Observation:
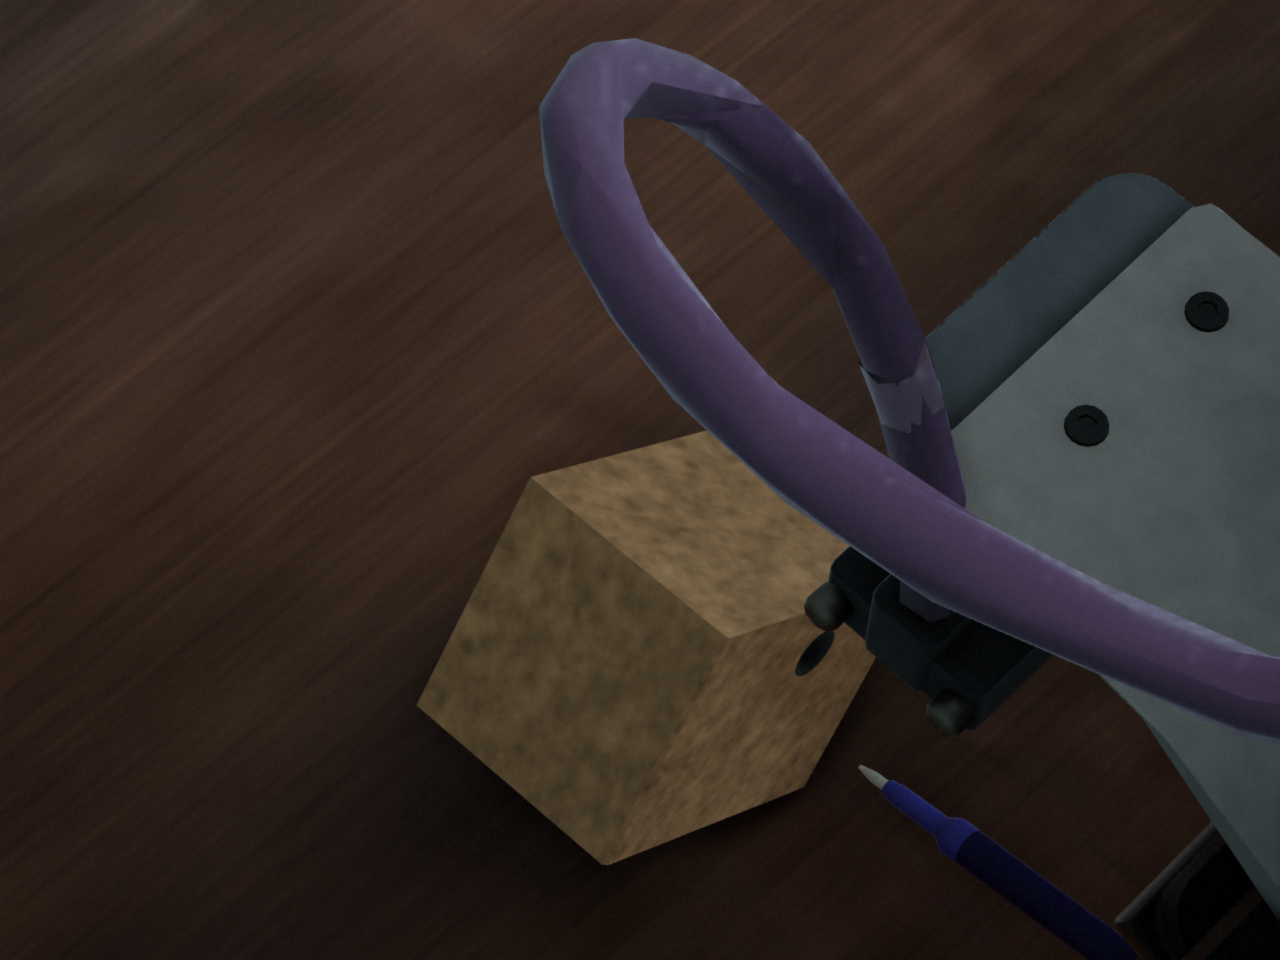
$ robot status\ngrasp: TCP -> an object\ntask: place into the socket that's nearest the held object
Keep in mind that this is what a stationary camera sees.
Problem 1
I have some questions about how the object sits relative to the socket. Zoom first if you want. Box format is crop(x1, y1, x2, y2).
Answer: crop(690, 540, 1110, 960)
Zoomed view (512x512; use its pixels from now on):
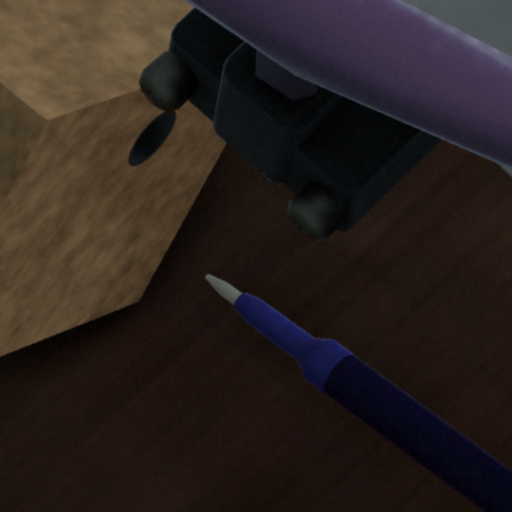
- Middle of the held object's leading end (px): [207, 276]
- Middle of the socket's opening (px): [152, 137]
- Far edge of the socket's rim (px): [160, 144]
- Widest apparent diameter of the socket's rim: 63 px
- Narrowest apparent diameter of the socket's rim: 21 px
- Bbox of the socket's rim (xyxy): [130, 112, 173, 163]
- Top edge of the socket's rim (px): [172, 113]
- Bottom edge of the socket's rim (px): [132, 162]
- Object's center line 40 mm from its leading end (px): [478, 476]
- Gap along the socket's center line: 17.1 mm
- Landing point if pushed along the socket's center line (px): [95, 184]
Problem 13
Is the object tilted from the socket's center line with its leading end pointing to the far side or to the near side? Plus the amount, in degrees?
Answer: Far side, 7°
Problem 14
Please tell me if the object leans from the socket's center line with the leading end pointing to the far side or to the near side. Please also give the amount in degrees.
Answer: Far side, 7°
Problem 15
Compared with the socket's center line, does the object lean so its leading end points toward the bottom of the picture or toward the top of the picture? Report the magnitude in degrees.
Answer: Down, 3°
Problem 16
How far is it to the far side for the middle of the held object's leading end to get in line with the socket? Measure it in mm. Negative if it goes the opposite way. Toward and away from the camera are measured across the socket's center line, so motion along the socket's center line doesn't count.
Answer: 4.9
